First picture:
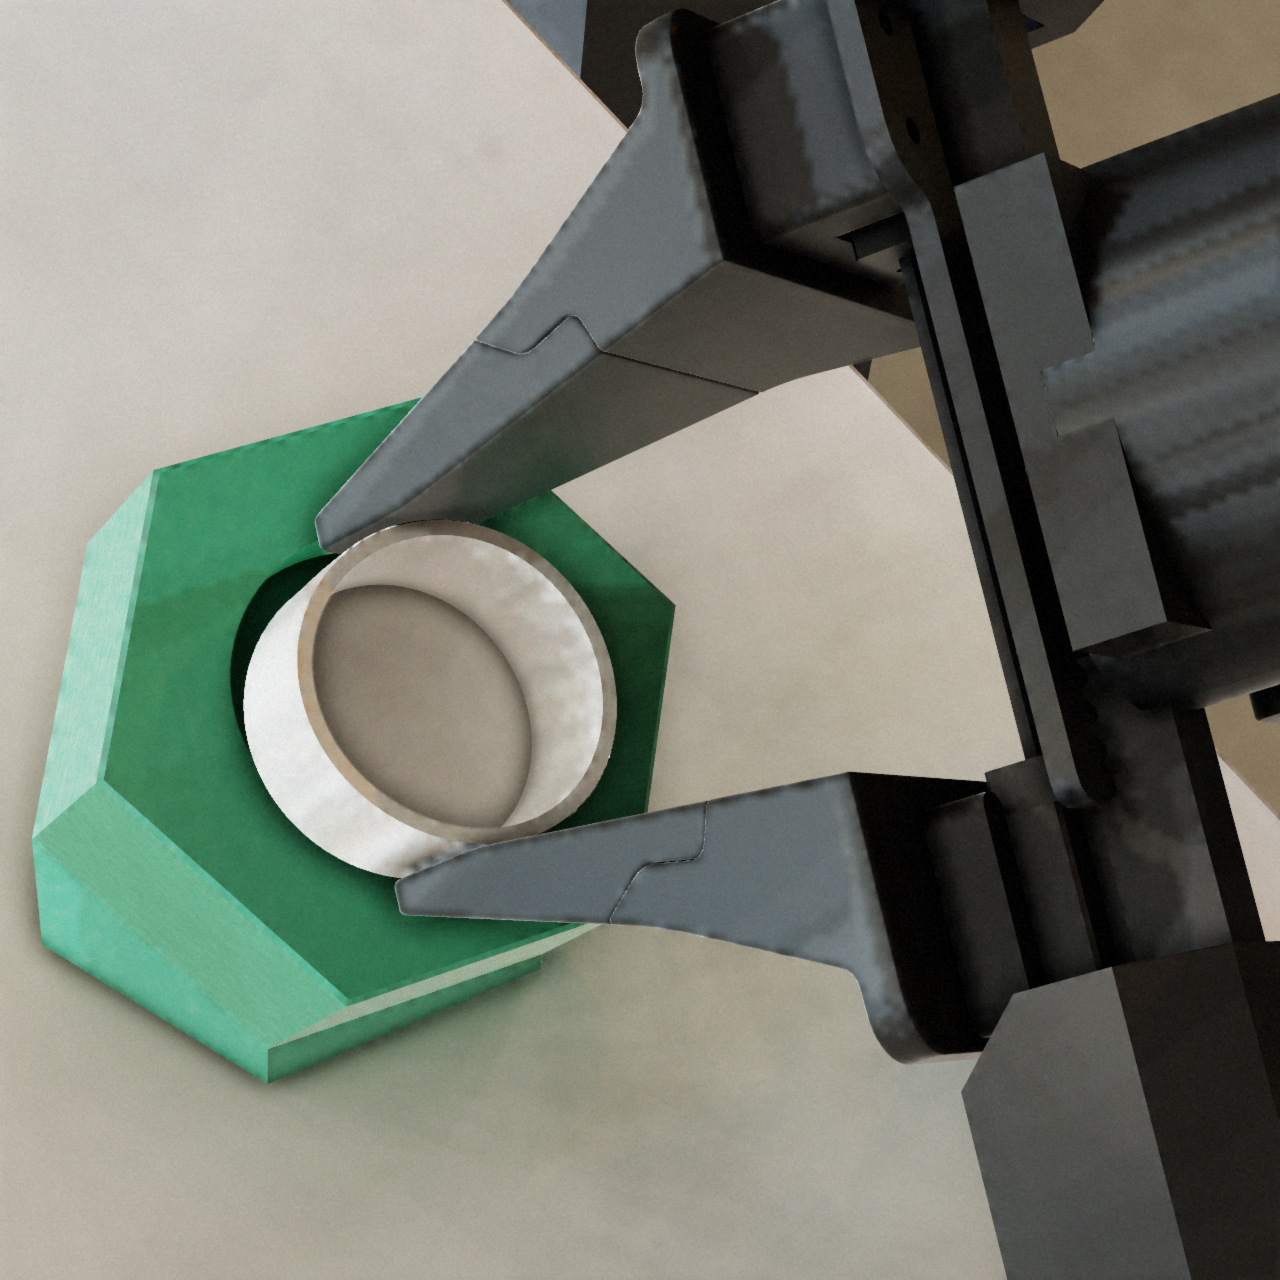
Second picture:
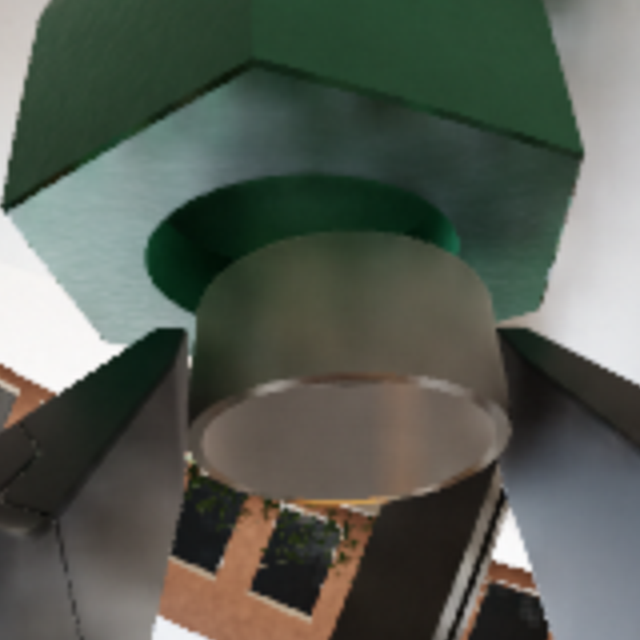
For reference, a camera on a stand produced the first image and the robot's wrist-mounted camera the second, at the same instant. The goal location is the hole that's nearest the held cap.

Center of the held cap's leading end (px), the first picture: (390, 728)
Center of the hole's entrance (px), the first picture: (398, 689)
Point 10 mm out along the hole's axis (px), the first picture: (425, 669)
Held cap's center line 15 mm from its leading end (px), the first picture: (444, 692)
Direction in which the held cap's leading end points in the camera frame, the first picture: [-0.46, 0.29, 0.84]
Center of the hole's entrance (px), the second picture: (302, 266)
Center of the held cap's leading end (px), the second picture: (344, 312)
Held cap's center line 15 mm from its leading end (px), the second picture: (348, 417)
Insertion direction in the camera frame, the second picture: [-0.03, -0.89, 0.45]
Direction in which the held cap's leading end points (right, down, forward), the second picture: [0.00, -0.84, 0.54]
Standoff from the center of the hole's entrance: 4.8 mm
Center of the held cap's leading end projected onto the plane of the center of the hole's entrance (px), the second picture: (343, 279)
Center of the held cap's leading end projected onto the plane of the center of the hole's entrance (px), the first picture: (378, 738)
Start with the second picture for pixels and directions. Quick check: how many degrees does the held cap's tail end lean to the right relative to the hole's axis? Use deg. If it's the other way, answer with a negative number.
-1
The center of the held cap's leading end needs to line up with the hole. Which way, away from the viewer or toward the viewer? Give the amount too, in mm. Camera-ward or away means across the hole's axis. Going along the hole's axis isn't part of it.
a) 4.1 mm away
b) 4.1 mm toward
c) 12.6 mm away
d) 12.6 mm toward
b
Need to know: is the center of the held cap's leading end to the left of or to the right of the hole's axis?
Right
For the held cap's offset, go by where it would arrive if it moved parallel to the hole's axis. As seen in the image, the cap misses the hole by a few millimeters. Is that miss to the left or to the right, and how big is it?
To the right, 5.1 mm
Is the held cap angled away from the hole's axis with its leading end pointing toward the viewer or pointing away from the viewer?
Away
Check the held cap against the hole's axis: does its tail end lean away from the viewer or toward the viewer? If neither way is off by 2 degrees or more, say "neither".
Toward
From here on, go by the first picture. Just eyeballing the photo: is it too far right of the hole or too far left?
It's too far left.
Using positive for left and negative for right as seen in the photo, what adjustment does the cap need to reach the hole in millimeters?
-2.3 mm
